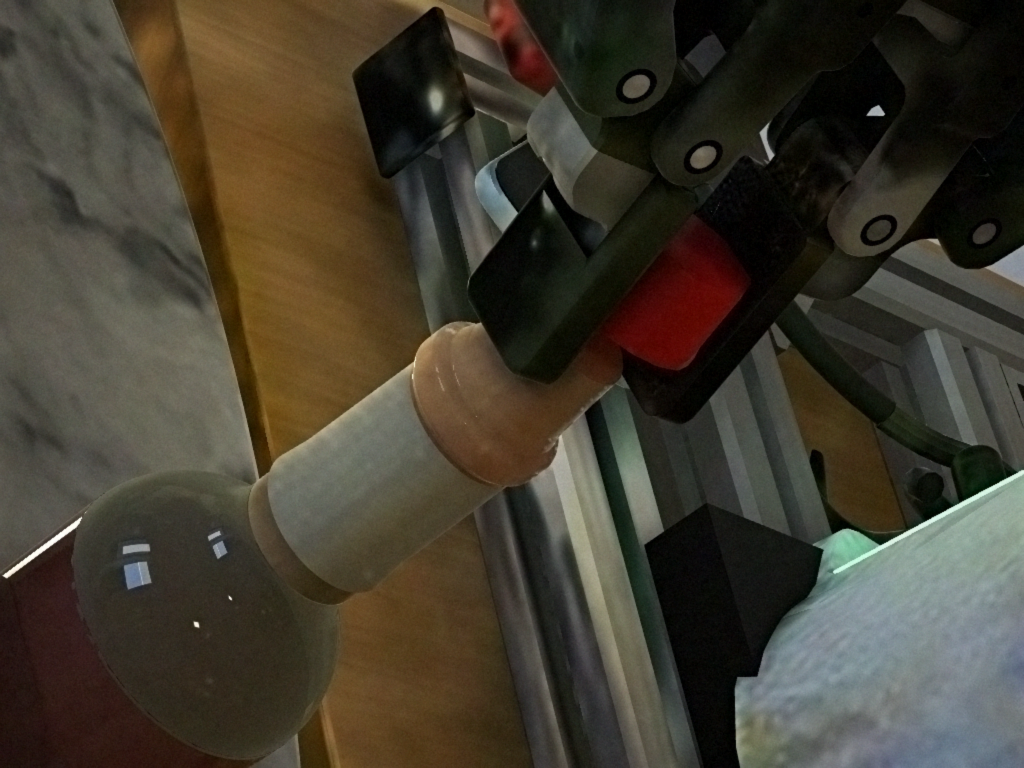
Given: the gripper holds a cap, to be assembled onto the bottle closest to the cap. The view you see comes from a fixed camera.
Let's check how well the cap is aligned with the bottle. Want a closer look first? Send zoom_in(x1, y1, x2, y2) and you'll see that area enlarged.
zoom_in(450, 170, 760, 480)
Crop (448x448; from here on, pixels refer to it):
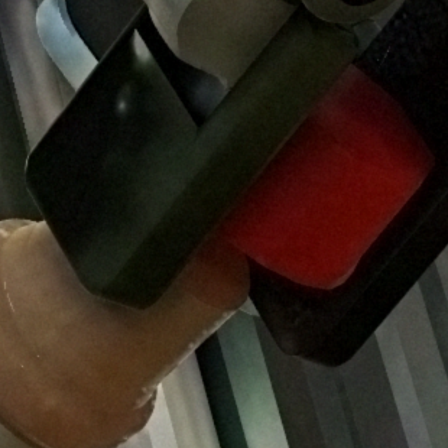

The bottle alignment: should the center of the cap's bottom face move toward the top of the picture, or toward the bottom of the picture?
up

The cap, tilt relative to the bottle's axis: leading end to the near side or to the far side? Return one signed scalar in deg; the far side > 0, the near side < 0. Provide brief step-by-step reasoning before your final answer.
If it were straight, the cap would be seen about 63° from end-on
It's seen about 70° from end-on
Its tail end leans 70 - 63 = 7° to the far side, so its leading end points to the near side
Final answer: -7

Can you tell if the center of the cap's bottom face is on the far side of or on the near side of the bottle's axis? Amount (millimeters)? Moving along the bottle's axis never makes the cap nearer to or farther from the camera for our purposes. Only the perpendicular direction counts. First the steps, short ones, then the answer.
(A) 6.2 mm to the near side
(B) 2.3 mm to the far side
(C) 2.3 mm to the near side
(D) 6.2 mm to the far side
Leading end at (252, 208), bottle at (191, 235)
Gap along the axis ≈ 6.3 mm
Pushed straight on, it lands at (207, 240)
Its miss has a component of 10.4 px to the far side
Scale that way ≈ 4.59 px/mm
Offset = 10.4 / 4.59 = 2.3 mm
Final answer: B

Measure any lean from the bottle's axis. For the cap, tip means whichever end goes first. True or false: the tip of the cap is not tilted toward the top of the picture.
True

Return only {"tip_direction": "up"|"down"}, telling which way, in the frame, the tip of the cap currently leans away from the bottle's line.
{"tip_direction": "down"}
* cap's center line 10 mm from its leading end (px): (311, 135)
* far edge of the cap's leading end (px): (287, 186)
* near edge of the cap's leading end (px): (215, 231)
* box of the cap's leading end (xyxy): [157, 128, 345, 288]
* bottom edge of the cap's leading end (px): (341, 285)
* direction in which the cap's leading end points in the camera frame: [-0.58, 0.72, 0.38]
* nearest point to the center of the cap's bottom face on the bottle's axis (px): (236, 203)
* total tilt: 15°
